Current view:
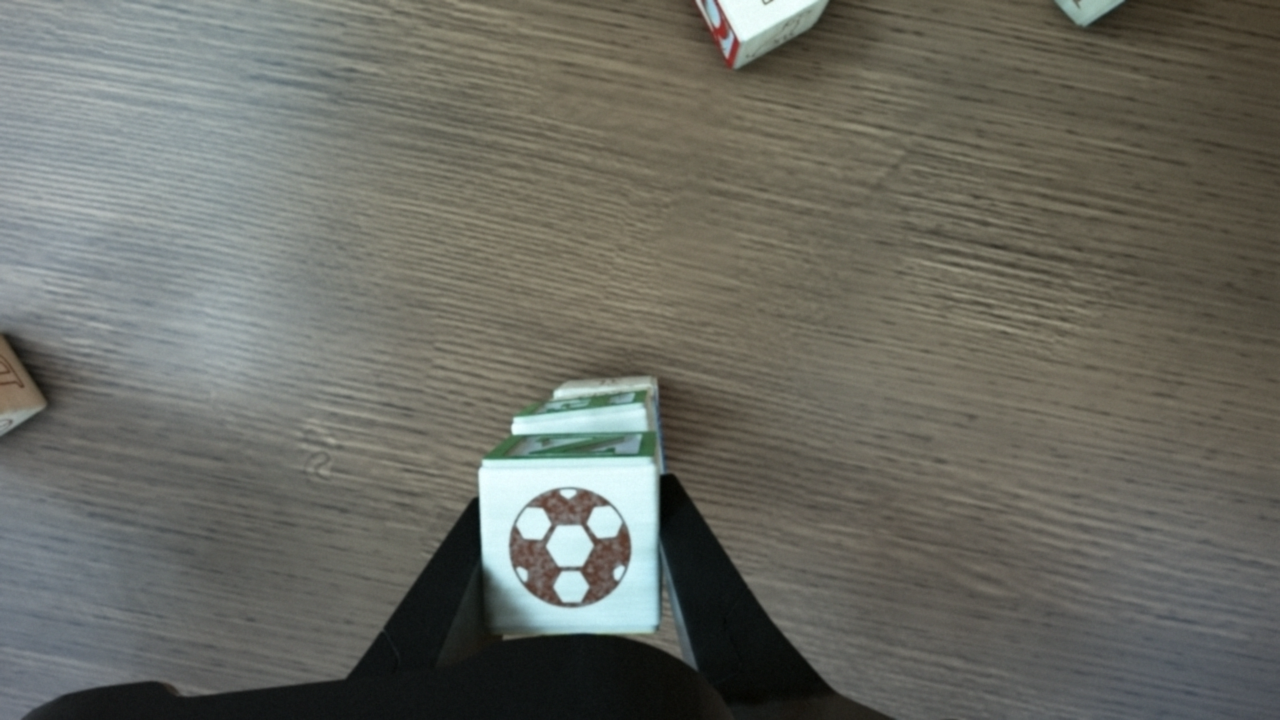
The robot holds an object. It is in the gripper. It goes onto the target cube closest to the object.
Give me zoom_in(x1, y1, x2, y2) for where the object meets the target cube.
zoom_in(410, 360, 710, 660)
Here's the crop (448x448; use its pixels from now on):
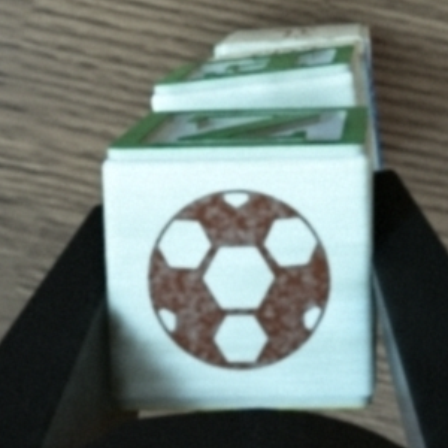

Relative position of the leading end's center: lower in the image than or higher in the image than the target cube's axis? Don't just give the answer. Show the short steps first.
Leading end at (264, 218), target cube at (264, 176)
Gap along the axis ≈ 14.0 mm
Pushed straight on, it lands at (271, 195)
Its miss has a component of 19.4 px toward the bottom of the picture
Scale that way ≈ 6.88 px/mm
Offset = 19.4 / 6.88 = 2.8 mm
So: Lower

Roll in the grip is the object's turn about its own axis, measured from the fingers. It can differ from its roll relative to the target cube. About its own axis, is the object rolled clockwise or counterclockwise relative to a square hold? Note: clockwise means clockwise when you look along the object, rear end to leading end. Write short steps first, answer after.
Across its leading end, its midline runs from (153, 220) to (375, 216)
Square in the fingers, that would run from (154, 231) to (374, 204)
So it's rolled about 6° clockwise
So: Clockwise

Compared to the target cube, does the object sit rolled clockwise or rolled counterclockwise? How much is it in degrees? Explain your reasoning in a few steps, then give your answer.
Across its leading end, its midline runs from (153, 220) to (375, 216)
Matched to the target cube, that would run from (154, 230) to (374, 205)
So it's rolled about 5° clockwise
So: 5° clockwise

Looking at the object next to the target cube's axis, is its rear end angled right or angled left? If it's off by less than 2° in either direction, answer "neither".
neither

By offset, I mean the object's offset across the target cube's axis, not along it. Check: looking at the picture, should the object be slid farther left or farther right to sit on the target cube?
Farther left
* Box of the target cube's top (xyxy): [148, 61, 379, 290]
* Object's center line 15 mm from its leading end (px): (252, 246)
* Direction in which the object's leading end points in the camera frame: [0.04, -0.06, 1.00]
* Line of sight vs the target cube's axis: 12°
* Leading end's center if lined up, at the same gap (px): (256, 197)
